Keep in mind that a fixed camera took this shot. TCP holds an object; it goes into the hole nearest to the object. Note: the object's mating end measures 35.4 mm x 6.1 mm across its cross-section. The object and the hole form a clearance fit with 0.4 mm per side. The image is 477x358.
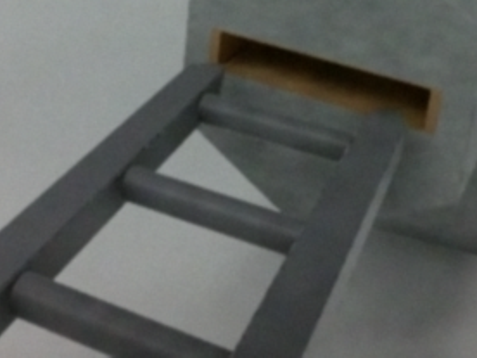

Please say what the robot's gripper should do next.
Swing the object's back end 4.1 degrees left, pivoting on its leading end. Shift the object 1 mm right and 2 mm up in the image. Then slide it straight in.

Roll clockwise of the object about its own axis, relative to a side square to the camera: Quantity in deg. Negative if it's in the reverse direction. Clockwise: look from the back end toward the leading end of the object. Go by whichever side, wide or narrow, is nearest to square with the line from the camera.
-26.4

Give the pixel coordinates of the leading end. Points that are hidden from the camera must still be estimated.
(303, 91)

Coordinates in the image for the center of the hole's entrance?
(317, 78)

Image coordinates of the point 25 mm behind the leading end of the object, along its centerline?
(249, 161)

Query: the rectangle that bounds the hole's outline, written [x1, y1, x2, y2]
[216, 31, 431, 130]

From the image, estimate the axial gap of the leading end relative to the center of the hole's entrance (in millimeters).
3

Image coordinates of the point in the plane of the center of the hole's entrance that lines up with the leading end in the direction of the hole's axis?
(309, 85)

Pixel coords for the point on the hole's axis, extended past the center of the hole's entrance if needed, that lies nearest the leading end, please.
(311, 84)
